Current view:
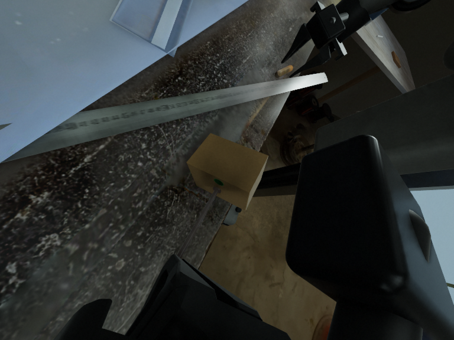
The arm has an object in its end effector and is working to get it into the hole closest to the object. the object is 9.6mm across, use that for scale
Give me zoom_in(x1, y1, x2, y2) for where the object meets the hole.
zoom_in(160, 160, 260, 260)
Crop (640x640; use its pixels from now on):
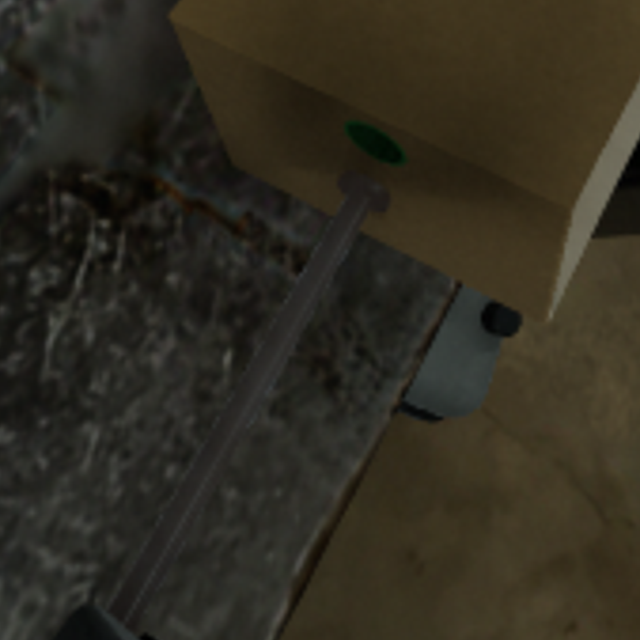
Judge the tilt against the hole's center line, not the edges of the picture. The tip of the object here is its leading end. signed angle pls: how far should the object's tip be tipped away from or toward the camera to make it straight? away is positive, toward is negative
-2°
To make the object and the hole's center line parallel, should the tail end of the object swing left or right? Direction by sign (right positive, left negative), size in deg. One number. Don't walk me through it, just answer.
-3
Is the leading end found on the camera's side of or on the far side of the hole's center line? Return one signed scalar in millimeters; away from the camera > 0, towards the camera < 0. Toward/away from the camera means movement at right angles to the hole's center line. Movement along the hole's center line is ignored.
3.3
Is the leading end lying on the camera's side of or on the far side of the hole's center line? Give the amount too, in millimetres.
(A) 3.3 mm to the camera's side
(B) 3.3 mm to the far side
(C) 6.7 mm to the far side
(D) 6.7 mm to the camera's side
B
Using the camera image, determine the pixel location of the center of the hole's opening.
(375, 143)
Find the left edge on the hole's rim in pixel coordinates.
(348, 126)
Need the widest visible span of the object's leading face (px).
57 px
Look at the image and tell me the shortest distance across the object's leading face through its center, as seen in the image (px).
21 px
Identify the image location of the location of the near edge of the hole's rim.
(381, 133)
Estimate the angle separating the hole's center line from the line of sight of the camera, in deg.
68°
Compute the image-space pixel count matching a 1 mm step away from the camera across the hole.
2.2
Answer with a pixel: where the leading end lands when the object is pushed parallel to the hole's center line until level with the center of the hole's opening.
(385, 158)
